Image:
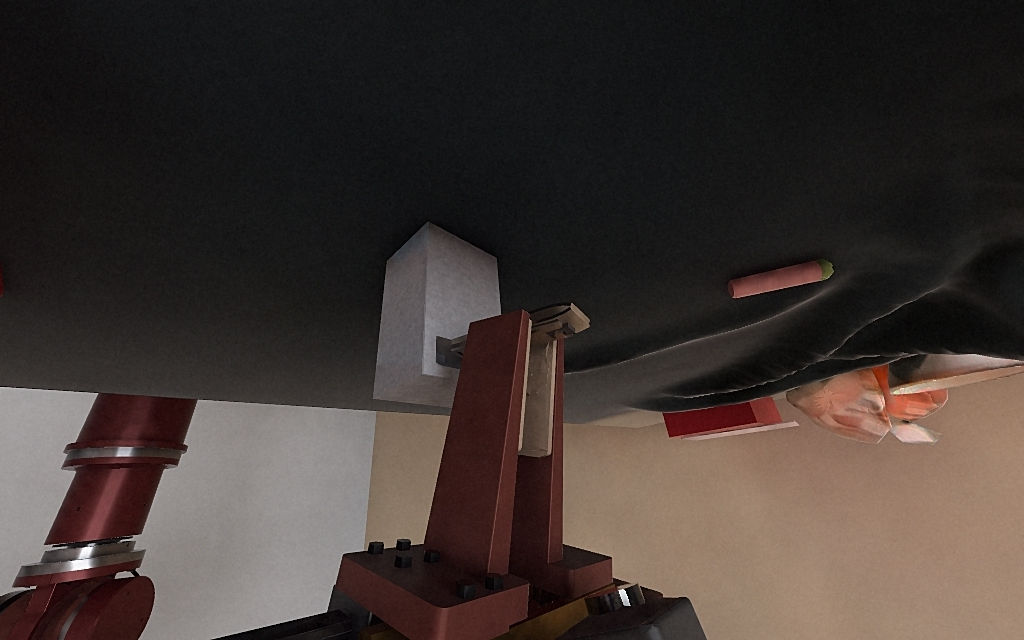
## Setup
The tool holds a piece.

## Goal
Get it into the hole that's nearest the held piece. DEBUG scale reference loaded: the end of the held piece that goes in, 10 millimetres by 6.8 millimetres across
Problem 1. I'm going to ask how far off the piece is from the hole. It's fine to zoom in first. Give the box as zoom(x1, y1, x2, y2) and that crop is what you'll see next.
zoom(380, 320, 480, 420)
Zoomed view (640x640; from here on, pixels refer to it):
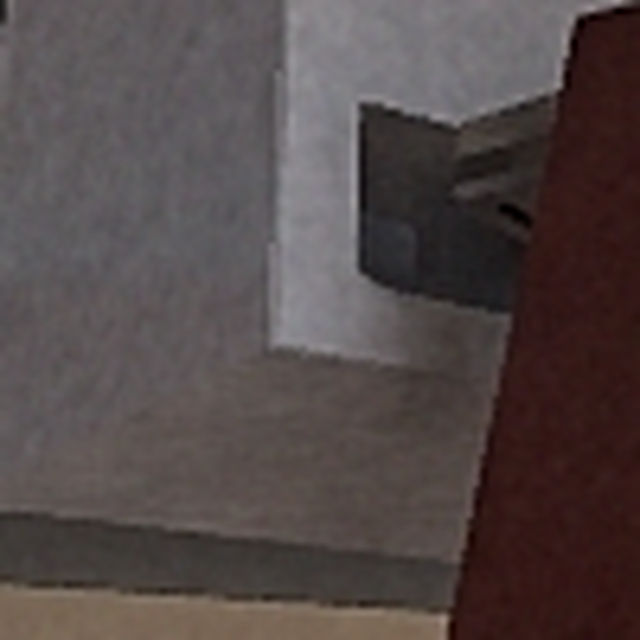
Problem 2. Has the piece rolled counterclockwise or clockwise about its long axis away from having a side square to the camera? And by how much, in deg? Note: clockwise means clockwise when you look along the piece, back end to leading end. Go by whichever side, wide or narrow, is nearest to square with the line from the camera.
clockwise, 34°
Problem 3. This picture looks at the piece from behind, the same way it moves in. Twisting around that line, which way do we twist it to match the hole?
Counterclockwise.
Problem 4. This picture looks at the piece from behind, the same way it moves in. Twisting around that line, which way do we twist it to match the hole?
Counterclockwise.
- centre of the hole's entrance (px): (459, 214)
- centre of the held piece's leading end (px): (504, 194)
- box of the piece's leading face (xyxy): [438, 119, 567, 267]
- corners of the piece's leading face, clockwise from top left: (458, 119), (567, 181), (550, 267), (438, 208)
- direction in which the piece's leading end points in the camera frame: [-0.77, 0.23, 0.59]
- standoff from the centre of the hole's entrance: 4.5 mm
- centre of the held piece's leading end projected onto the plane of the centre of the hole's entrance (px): (461, 216)
